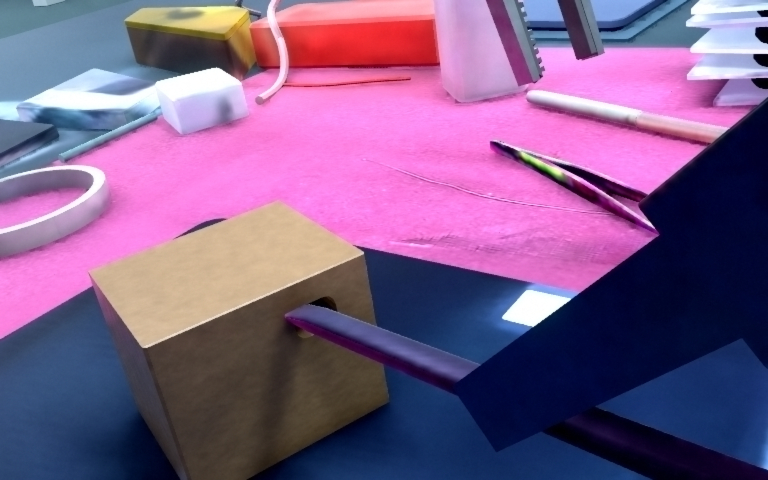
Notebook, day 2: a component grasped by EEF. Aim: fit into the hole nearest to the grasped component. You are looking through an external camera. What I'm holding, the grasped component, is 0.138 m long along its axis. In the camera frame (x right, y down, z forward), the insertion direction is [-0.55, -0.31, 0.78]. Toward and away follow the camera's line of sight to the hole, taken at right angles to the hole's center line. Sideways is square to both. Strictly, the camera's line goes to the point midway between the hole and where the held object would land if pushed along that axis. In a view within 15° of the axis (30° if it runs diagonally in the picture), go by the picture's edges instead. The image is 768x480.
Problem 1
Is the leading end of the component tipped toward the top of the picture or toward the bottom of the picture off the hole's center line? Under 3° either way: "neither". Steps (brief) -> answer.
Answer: Leading end at (294, 311)
50 mm back along its center line: (425, 362)
If it were straight, that would be at (412, 409)
The difference has a component of 44.2 px toward the top of the picture
At about 5.22 px/mm, that's 44.2 / 5.22 = 8.5 mm
Its back end leans asin(8.5 / 50) = 10° that way, so its leading end points toward the bottom of the picture
Answer: Down
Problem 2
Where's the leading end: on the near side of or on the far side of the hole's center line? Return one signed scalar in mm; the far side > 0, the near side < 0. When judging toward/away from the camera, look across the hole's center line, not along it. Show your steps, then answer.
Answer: Leading end at (294, 311), hole at (316, 317)
Gap along the axis ≈ 0.5 mm
Pushed straight in, it lands at (293, 310)
Its miss has a component of 21.4 px to the near side
Scale that way ≈ 3.21 px/mm
Offset = 21.4 / 3.21 = 6.7 mm
Answer: -6.7
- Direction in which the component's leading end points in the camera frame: [-0.60, -0.12, 0.79]
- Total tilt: 11°
